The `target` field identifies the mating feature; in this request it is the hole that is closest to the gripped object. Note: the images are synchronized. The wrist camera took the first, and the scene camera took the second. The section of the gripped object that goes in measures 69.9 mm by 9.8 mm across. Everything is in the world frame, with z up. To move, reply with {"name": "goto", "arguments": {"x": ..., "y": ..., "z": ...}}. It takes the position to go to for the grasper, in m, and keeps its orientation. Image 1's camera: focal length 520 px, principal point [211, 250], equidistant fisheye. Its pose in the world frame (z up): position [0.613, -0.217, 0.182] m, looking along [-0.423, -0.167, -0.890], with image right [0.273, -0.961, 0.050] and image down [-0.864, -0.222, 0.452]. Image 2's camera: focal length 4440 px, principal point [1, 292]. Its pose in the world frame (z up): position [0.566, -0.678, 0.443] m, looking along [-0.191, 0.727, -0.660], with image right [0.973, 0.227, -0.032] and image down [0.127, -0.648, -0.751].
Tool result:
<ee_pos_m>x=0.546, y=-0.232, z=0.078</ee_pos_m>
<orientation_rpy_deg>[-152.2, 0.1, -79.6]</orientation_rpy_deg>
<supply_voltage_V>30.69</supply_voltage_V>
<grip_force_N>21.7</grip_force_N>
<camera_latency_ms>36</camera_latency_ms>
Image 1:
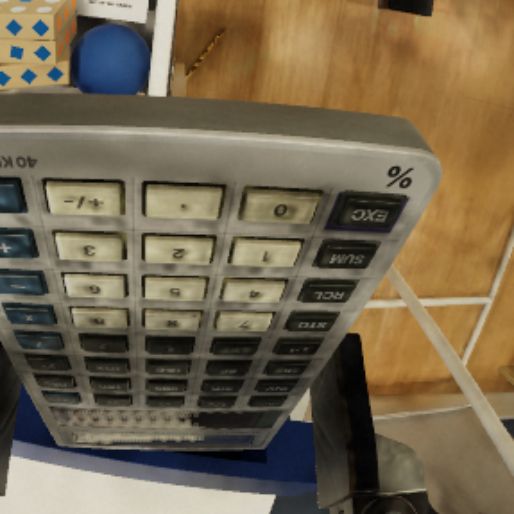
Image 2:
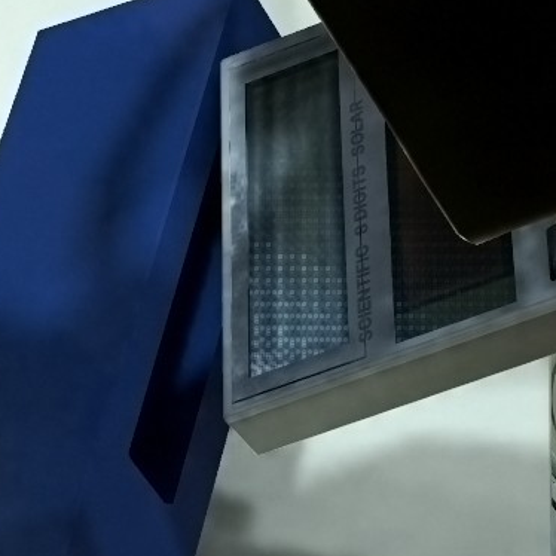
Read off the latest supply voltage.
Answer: 30.69 V
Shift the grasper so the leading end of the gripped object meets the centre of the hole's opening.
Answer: {"name": "goto", "arguments": {"x": 0.542, "y": -0.236, "z": 0.073}}
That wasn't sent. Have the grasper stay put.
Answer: {"name": "goto", "arguments": {"x": 0.546, "y": -0.232, "z": 0.078}}
